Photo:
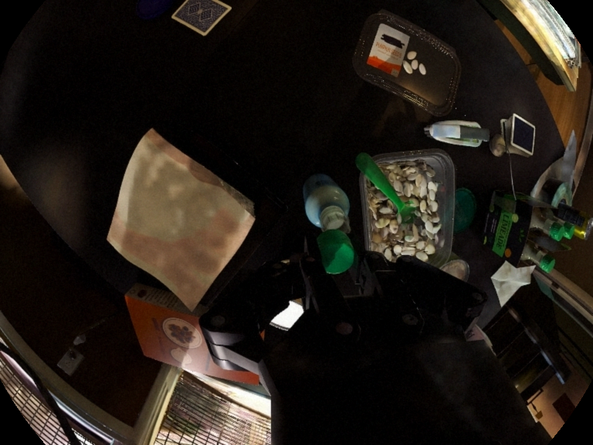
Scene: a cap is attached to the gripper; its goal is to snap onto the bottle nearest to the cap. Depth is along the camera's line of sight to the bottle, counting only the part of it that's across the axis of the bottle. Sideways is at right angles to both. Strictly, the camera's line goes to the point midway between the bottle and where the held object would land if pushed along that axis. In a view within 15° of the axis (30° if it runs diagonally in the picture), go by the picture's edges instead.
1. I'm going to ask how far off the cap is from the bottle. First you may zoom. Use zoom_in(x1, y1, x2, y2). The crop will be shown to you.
zoom_in(280, 180, 380, 280)
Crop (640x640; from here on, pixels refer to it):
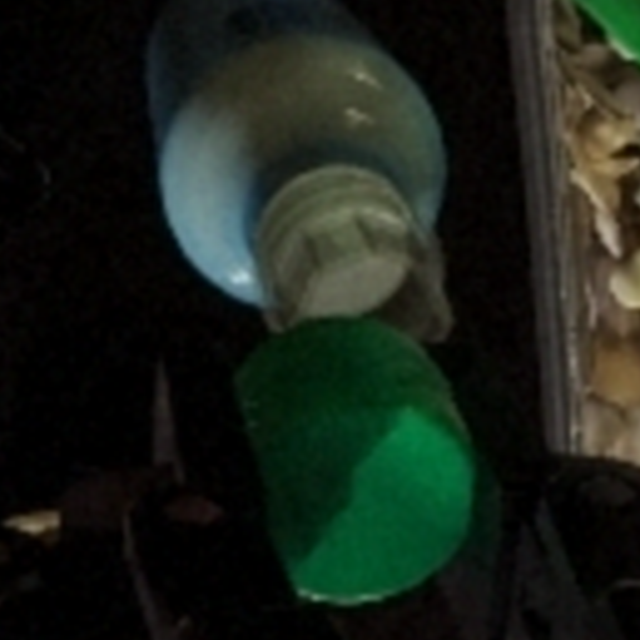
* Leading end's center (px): (332, 416)
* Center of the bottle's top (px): (372, 324)
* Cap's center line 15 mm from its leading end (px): (356, 489)
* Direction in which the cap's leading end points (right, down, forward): [-0.04, -0.41, 0.91]
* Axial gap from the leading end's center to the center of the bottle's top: 21 mm
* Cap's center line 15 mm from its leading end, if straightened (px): (352, 479)
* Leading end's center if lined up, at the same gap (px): (404, 396)
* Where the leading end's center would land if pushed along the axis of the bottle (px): (307, 342)
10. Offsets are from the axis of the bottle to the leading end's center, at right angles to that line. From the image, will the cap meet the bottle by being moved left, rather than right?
No
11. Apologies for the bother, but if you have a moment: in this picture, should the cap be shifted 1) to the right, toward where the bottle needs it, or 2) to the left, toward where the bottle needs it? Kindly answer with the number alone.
1
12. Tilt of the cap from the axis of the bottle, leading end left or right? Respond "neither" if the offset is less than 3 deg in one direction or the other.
neither
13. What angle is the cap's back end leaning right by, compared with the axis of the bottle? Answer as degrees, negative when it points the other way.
0
